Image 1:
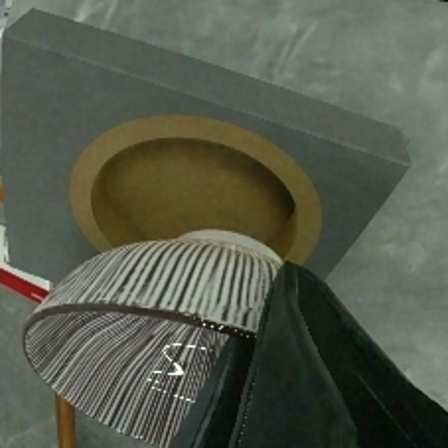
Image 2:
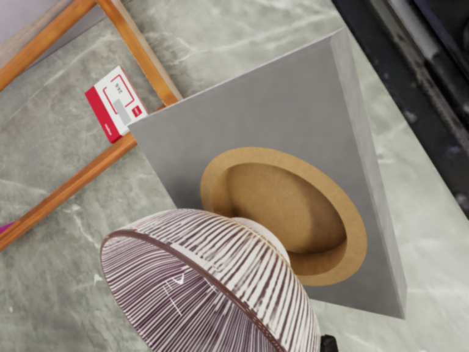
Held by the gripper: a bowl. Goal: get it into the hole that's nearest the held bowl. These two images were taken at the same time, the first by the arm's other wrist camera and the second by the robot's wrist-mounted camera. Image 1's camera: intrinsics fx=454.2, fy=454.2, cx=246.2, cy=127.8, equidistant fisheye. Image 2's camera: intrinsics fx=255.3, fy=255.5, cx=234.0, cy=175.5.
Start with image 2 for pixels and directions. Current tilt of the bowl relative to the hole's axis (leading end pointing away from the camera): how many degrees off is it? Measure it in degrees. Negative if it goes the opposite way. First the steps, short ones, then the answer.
Leading end at (251, 251)
50 mm back along its center line: (199, 322)
If it were straight, that would be at (203, 329)
The difference has a component of 2.7 px towards the camera
At about 0.64 px/mm, that's 2.7 / 0.64 = 4.2 mm
Its rear end leans asin(4.2 / 50) = 5° that way, so its leading end points away from the camera
So: +5

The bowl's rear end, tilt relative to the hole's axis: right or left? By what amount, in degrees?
left, 4°

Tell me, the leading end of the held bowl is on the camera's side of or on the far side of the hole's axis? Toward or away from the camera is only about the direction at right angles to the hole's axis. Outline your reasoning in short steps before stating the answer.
Image 2: leading end at (251, 251), hole at (270, 224)
Image 1: leading end at (225, 272), hole at (191, 222)
Let g be the gap along the axis, d the offset away from image 2's camera, and s the offset to the right in image 2
s ≈ -1.0 mm
In image 2 it looks 19.5 mm out along the axis: 0.77 g + 0.63 d = 19.5
In image 1 it looks 16.7 mm across the axis (right is positive): 0.64 d + 0.77 s = 16.7
Solving: g = 3.0 mm, d = 27.3 mm
So: far side
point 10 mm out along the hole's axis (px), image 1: (187, 244)
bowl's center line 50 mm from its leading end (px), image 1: (195, 386)
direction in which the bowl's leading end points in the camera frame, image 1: [0.16, -0.53, 0.83]
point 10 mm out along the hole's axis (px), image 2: (262, 237)
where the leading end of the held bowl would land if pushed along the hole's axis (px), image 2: (254, 247)
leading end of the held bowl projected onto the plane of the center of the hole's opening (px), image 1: (226, 267)

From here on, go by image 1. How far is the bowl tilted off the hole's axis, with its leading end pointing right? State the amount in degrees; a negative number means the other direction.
+6

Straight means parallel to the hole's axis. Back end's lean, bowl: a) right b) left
b
